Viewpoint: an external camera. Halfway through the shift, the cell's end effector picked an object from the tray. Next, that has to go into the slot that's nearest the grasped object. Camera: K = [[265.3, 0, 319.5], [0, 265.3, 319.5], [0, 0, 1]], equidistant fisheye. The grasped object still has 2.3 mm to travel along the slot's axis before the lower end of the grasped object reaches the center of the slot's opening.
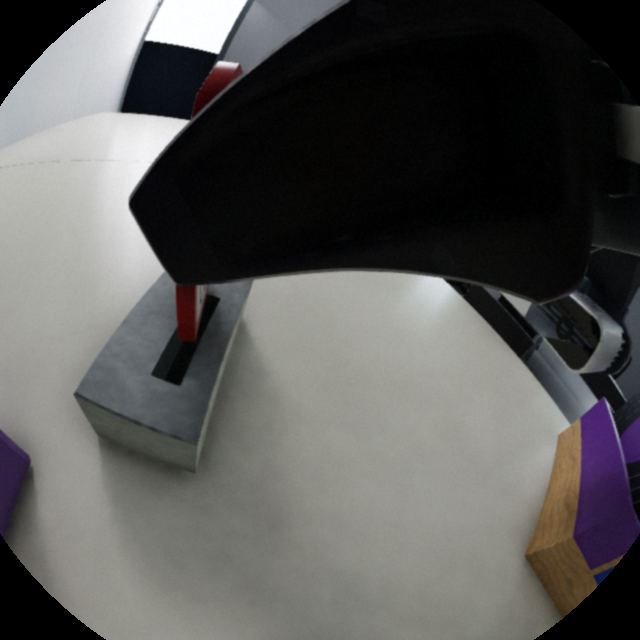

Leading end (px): (197, 302)
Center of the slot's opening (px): (189, 330)
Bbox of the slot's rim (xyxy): [150, 290, 220, 386]
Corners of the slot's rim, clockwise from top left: (199, 290), (220, 298), (180, 386), (150, 375)
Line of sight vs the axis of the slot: 44.5 degrees
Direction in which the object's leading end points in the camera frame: [-0.29, 0.76, 0.59]
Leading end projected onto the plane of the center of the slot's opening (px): (196, 307)

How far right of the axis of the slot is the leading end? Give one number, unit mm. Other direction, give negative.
1

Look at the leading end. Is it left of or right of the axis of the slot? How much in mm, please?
Right, 1 mm

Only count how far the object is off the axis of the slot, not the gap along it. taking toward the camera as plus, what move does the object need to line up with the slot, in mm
+11 mm

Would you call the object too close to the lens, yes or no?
No

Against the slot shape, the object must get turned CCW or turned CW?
CW

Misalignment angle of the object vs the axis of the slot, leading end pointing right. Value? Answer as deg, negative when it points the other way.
6.3

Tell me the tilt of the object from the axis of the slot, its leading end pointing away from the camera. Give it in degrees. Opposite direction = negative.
-2.1

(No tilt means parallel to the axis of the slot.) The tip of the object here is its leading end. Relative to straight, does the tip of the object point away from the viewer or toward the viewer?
toward
